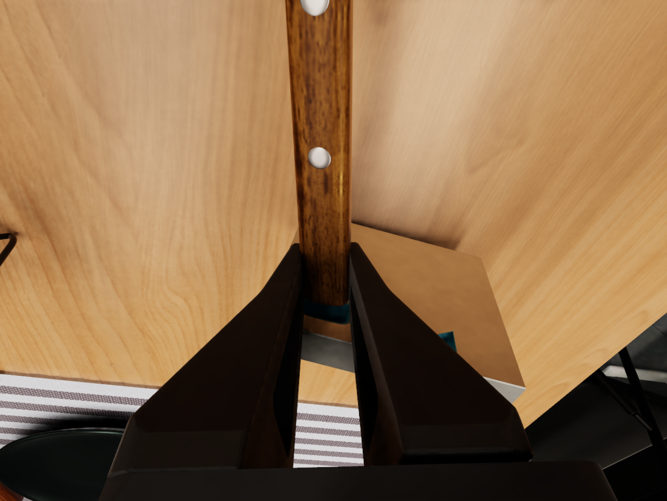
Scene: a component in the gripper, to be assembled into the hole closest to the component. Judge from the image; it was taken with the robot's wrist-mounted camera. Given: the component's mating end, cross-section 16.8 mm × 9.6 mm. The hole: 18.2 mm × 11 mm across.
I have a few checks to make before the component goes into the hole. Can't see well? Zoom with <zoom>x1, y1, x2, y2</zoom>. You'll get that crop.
<zoom>240, 140, 450, 350</zoom>
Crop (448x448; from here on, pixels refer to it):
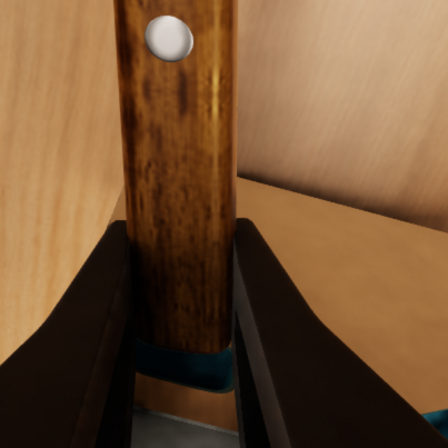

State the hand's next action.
Tilt the component's back end 13° right and 3° away from the camera, pivoting on its leading end. Turn it 3° counterclockwise, as seen from its back end. Shift the component 2 mm towards the camera. Then push it straight in.

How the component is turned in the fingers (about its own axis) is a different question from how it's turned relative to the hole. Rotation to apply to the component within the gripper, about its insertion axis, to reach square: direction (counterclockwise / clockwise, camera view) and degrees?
counterclockwise, 12°

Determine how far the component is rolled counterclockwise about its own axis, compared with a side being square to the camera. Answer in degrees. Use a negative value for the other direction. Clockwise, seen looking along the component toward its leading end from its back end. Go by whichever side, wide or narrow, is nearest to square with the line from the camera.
-13
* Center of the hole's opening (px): (182, 358)
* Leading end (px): (184, 339)
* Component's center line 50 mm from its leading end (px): (177, 73)
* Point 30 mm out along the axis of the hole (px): (224, 222)
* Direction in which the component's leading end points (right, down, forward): [0.01, 0.78, 0.62]
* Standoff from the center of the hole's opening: 3 mm
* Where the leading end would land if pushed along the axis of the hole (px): (181, 350)
